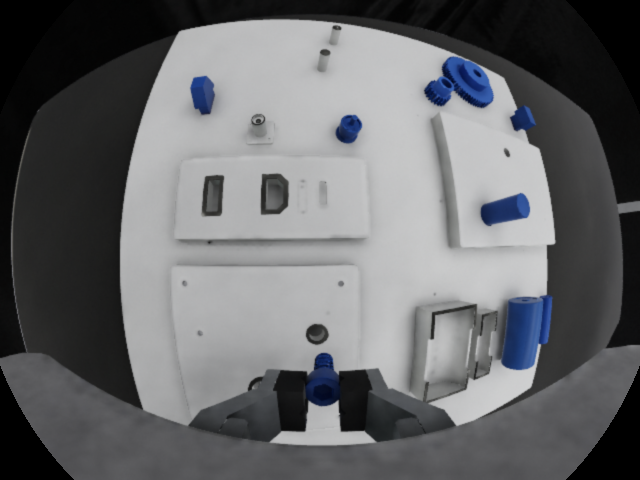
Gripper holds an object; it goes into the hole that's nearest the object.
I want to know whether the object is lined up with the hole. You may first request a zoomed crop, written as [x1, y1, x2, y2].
[270, 290, 370, 390]
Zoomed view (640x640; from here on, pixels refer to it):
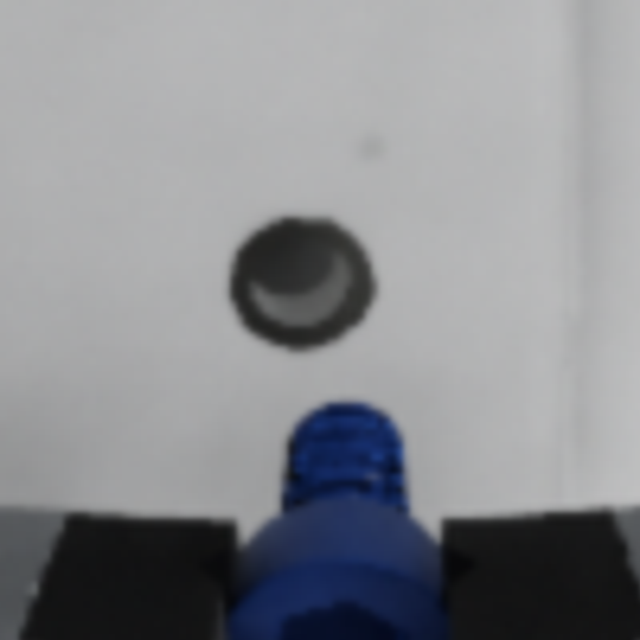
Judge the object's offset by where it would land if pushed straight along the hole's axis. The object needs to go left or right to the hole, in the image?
Right
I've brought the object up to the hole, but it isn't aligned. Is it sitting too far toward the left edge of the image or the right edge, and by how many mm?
The left edge, 1 mm
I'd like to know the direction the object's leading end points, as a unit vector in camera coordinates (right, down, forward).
[0.03, 0.08, 1.00]
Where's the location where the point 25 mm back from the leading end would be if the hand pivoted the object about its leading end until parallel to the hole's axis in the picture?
(408, 617)
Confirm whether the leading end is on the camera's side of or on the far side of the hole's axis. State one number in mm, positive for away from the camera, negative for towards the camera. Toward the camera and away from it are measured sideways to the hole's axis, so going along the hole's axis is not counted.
+4
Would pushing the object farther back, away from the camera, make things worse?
Yes
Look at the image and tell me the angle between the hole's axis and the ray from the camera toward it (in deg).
19 deg
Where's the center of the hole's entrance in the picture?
(302, 284)
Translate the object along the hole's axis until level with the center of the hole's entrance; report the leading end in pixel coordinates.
(300, 325)
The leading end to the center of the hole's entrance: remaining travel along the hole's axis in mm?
28 mm
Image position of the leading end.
(345, 449)
